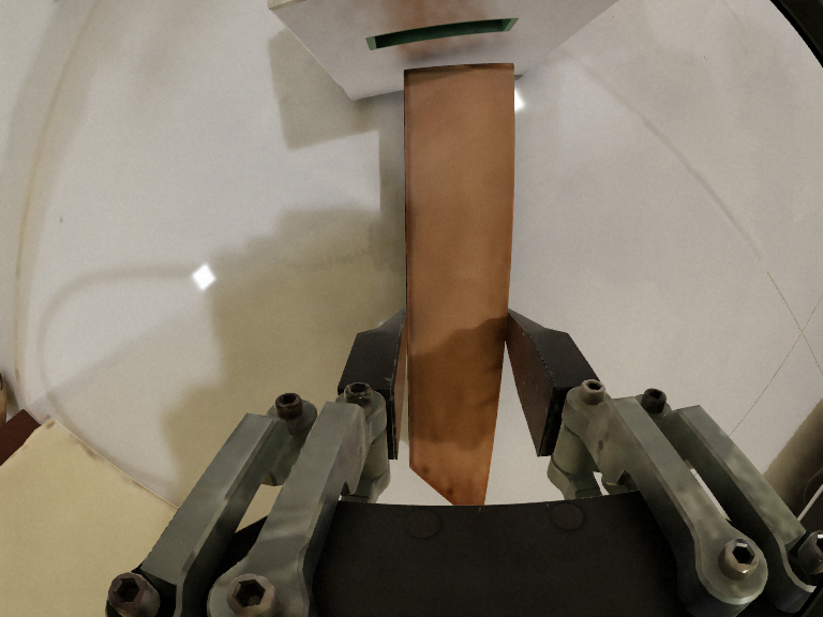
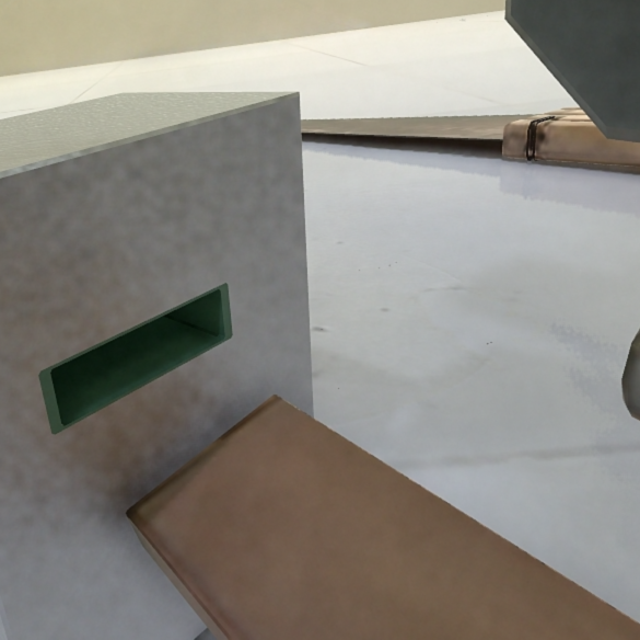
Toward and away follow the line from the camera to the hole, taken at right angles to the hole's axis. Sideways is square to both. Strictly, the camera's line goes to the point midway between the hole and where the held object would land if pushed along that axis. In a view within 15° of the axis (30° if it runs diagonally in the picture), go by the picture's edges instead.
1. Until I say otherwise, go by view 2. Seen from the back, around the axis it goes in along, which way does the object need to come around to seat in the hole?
Clockwise

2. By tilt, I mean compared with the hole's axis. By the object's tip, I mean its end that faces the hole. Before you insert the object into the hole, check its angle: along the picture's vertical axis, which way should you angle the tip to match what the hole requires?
Down

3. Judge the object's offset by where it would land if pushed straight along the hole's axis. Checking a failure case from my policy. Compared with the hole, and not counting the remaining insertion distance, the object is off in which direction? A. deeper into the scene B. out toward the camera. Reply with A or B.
A

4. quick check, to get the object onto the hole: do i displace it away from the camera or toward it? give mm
toward the camera, 21.6 mm

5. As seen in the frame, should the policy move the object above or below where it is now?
Above

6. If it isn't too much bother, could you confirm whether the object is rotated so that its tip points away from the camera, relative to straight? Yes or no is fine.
Yes

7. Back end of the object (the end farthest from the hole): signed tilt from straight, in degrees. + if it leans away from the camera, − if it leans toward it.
-7°
